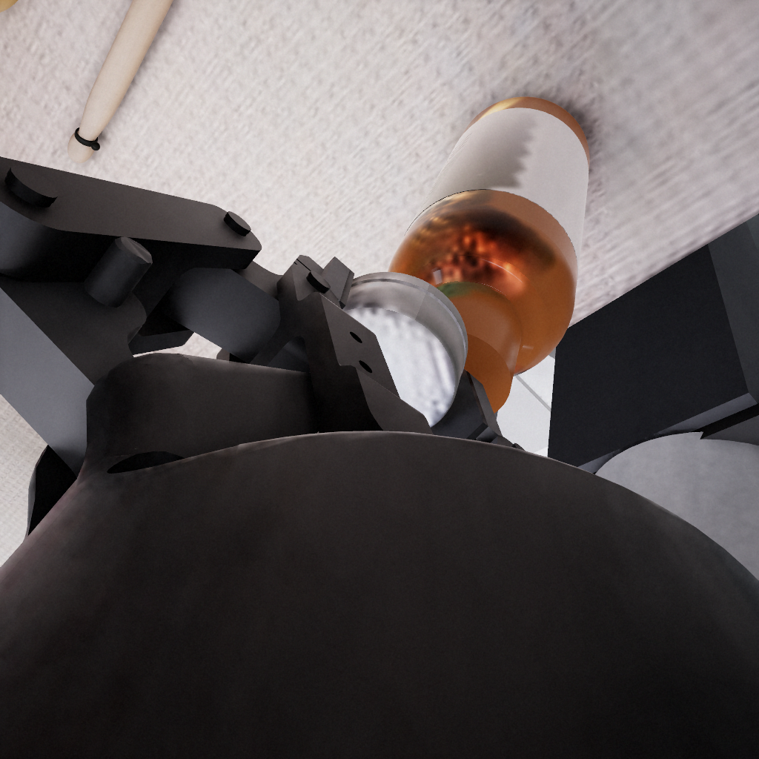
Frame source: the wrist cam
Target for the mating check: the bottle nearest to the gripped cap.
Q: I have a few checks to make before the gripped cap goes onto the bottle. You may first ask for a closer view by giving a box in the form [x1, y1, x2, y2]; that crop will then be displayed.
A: [260, 60, 670, 470]
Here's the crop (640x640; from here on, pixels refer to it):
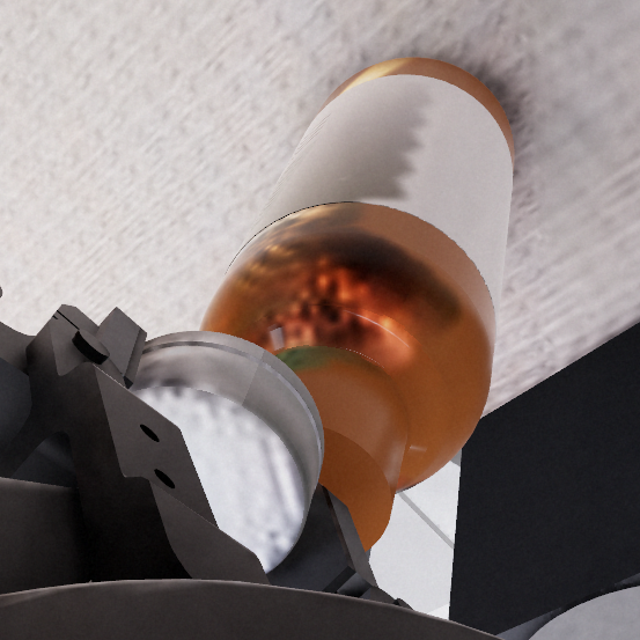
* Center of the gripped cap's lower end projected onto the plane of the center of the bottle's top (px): (212, 422)
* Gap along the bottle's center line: 5.1 mm
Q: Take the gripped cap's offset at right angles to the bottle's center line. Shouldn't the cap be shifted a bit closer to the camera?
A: No
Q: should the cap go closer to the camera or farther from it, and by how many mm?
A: farther from the camera, 10.4 mm
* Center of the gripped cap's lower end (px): (205, 439)
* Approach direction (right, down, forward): [0.25, -0.62, 0.74]
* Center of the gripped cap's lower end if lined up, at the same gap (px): (292, 516)
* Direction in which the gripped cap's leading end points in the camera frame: [0.19, -0.54, 0.82]
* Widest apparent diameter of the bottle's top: 187 px
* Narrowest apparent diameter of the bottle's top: 142 px
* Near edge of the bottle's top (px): (325, 426)
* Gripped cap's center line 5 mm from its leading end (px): (200, 454)
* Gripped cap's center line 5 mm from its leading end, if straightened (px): (198, 456)
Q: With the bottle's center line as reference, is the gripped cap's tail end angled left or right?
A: Right
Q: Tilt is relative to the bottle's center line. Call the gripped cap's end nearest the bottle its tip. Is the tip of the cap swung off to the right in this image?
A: No.
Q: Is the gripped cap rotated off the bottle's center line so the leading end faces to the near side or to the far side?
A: Far side
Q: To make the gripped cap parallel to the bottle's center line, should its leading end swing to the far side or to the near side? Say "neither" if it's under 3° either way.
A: Near side
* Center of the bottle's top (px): (297, 498)
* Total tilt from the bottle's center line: 7°
